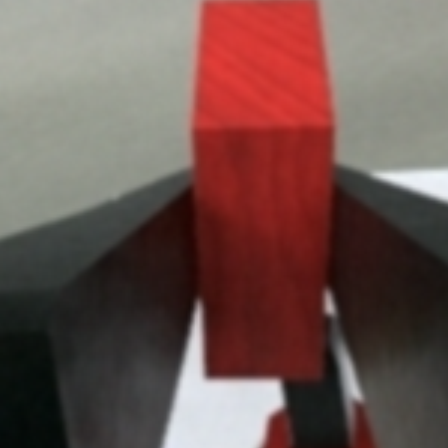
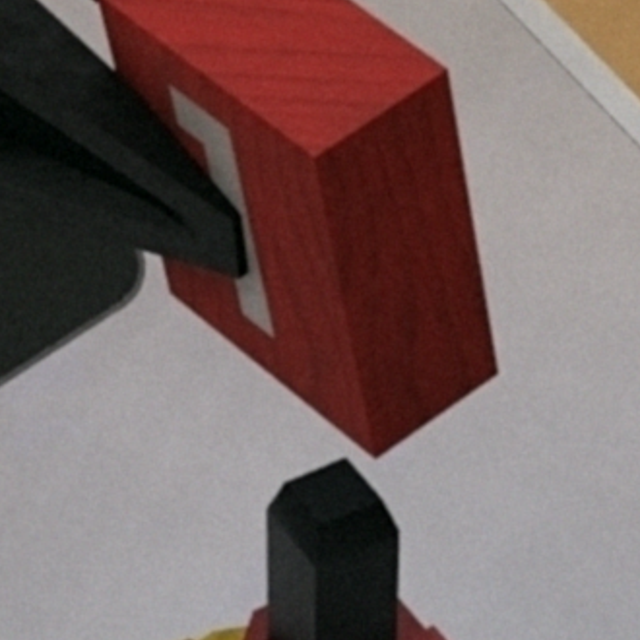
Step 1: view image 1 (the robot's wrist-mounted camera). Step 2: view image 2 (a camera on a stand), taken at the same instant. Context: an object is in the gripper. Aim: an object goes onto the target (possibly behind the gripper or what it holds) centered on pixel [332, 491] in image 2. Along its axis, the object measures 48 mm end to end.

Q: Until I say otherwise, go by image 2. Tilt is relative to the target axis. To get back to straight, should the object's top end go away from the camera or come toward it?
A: Away
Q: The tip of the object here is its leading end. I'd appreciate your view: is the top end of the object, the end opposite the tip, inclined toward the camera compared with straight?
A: Yes
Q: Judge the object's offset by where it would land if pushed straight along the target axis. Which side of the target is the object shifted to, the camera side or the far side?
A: The far side, 11.4 mm.
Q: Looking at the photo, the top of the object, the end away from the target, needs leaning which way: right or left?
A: right
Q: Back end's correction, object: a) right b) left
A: a
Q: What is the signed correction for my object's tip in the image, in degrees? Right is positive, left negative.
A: -9°
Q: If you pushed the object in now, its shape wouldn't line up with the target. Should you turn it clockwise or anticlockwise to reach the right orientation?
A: Turn it clockwise.
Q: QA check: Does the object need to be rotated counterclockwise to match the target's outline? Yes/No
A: No
